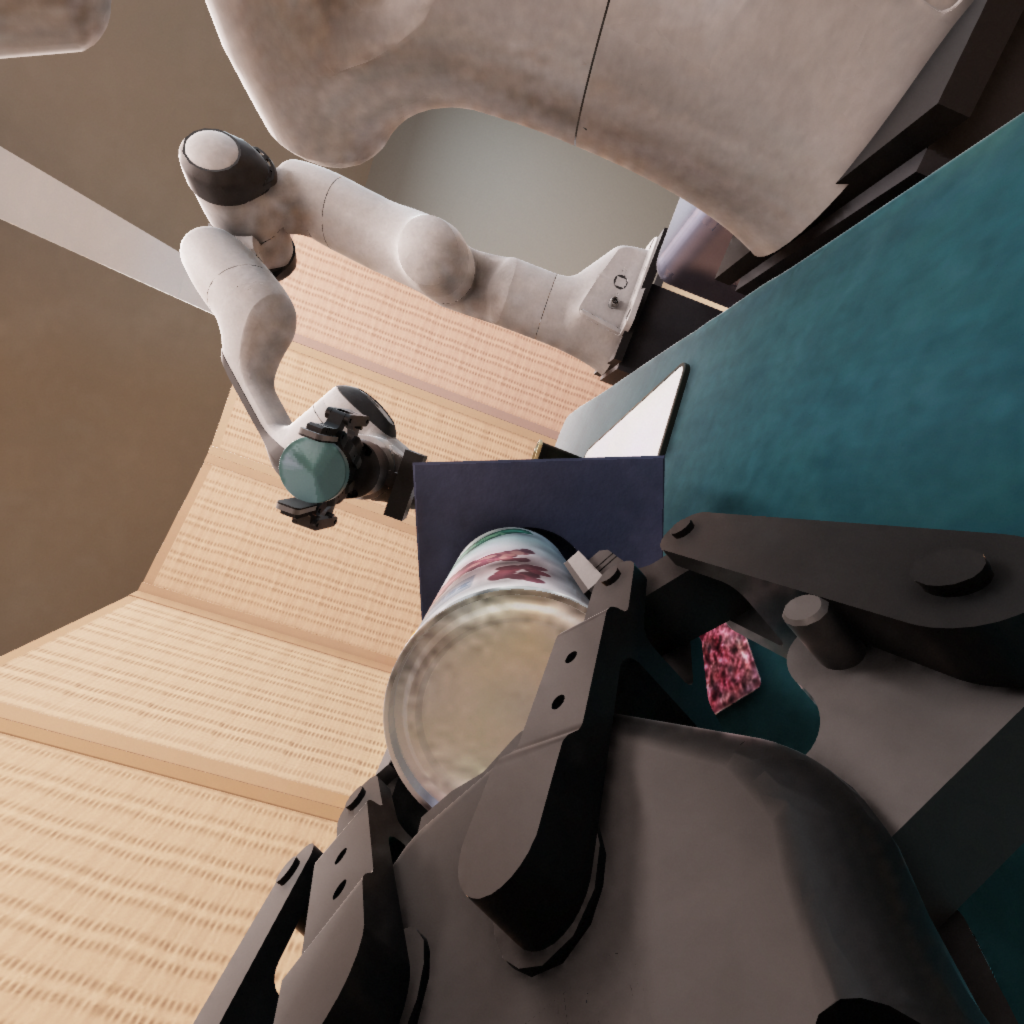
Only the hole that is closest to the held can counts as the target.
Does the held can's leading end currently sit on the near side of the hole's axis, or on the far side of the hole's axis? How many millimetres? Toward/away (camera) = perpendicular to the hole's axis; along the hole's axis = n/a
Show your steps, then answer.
Leading end at (511, 587), hole at (526, 590)
Gap along the axis ≈ 2.2 mm
Pushed straight in, it lands at (510, 585)
Its miss has a component of 6.4 px to the near side
Scale that way ≈ 1.78 px/mm
Offset = 6.4 / 1.78 = 3.6 mm
Answer: Near side, 3.6 mm
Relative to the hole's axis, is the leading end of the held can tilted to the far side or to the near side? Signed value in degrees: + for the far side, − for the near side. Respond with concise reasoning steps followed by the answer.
If it were straight, the held can would be seen about 18° from end-on
It's seen about 16° from end-on
Its back end leans 18 - 16 = 2° to the near side, so its leading end points to the far side
Answer: 2
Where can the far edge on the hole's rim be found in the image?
(533, 651)
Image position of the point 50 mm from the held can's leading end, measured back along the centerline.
(512, 621)
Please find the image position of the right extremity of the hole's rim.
(590, 584)
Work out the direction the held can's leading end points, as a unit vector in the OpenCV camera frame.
[-0.01, -0.09, 1.00]
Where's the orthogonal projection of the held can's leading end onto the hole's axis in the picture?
(527, 591)
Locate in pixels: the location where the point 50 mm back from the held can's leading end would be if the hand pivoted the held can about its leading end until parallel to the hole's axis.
(512, 625)
